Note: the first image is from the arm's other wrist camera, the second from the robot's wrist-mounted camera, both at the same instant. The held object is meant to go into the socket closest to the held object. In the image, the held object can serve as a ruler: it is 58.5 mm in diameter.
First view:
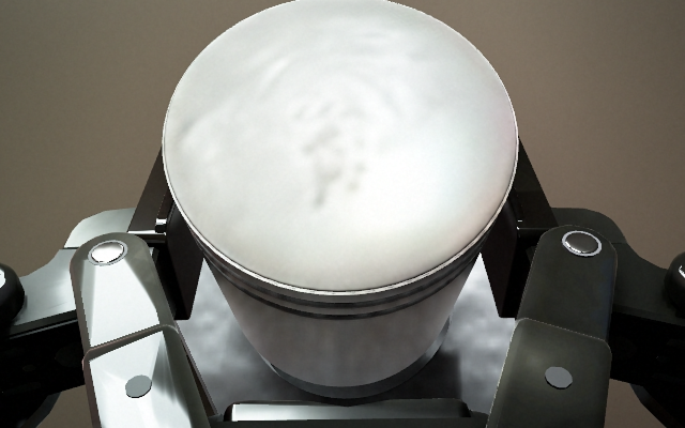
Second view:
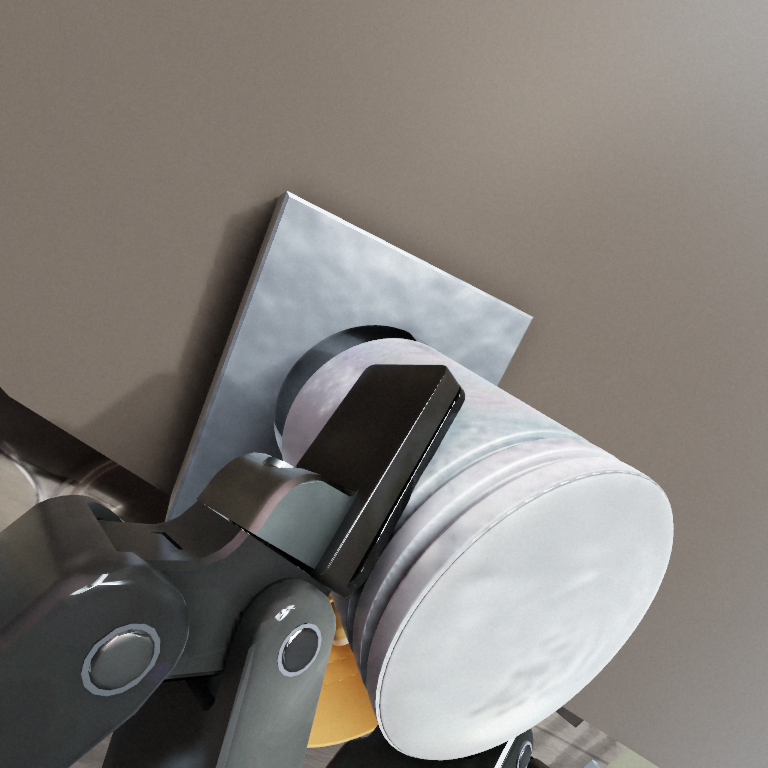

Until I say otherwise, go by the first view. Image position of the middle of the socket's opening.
(346, 288)
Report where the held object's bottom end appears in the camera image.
(341, 272)
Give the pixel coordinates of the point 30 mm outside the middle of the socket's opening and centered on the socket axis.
(337, 252)
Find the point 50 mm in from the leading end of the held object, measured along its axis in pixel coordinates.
(340, 178)
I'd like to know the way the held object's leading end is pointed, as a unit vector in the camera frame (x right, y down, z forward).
[0.00, 0.44, 0.90]
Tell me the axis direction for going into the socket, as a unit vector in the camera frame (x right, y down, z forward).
[0.08, 0.39, 0.92]
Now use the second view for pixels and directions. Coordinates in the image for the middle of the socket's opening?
(368, 415)
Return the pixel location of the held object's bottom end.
(381, 433)
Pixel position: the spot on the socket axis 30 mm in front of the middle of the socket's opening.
(400, 462)
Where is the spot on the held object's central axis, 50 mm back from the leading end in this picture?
(480, 551)
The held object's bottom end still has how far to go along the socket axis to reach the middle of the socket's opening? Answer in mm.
13.4 mm
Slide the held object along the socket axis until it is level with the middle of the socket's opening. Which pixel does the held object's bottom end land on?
(368, 414)
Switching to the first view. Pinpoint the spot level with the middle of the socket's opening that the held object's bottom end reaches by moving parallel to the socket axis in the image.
(345, 287)
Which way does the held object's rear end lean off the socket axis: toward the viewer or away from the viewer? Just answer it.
Away
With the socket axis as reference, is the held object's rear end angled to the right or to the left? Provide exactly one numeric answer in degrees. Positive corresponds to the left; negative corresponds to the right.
-5
